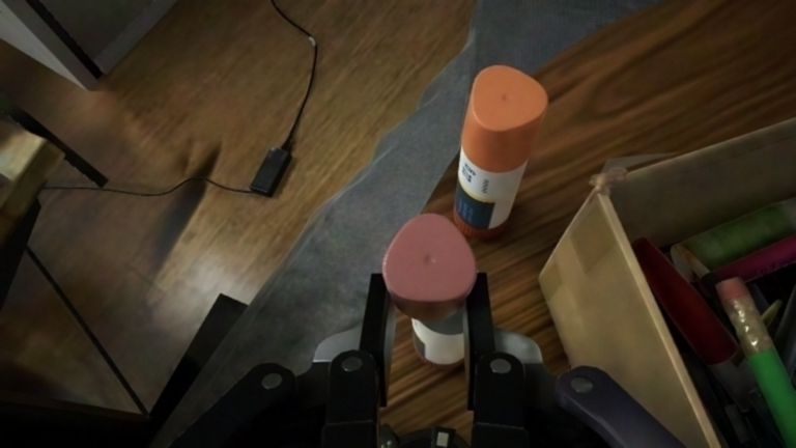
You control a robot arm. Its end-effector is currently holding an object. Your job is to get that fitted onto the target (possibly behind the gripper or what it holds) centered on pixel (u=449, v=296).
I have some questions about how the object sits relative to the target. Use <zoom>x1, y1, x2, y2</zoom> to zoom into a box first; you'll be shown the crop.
<zoom>280, 170, 500, 390</zoom>
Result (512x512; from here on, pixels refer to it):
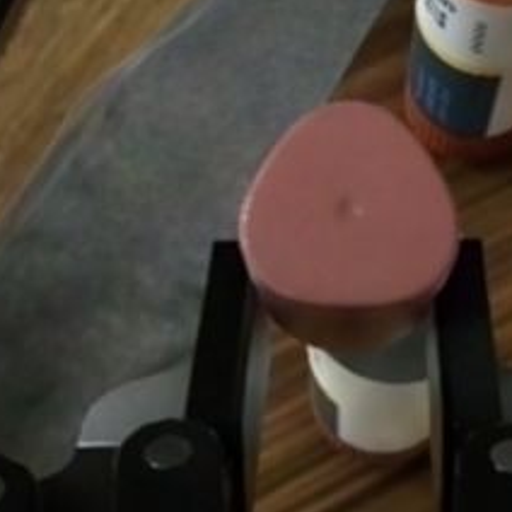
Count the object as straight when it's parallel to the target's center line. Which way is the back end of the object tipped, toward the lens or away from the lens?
Toward the lens
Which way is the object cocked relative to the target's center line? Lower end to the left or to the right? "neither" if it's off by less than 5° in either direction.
neither
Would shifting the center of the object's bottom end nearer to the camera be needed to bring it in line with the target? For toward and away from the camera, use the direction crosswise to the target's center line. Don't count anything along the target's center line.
yes
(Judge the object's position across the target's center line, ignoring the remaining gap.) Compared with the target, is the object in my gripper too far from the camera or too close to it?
It's too far from the camera.
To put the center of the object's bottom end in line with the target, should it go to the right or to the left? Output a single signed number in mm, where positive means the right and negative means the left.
7.3
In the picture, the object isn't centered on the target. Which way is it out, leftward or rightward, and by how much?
Leftward, 7.3 mm
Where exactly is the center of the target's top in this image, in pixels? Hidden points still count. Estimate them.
(395, 293)
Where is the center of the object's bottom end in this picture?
(347, 253)
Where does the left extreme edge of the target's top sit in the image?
(303, 284)
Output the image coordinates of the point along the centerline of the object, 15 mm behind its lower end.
(348, 227)
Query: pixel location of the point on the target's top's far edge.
(402, 205)
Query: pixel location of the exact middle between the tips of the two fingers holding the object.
(348, 298)
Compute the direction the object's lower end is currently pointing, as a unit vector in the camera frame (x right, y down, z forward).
[0.04, 0.31, 0.95]
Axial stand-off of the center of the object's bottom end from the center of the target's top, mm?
13.3 mm
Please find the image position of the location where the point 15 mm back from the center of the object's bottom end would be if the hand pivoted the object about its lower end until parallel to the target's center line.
(348, 220)
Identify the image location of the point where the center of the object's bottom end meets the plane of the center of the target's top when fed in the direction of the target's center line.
(346, 279)
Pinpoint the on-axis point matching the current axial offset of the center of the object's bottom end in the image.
(399, 268)
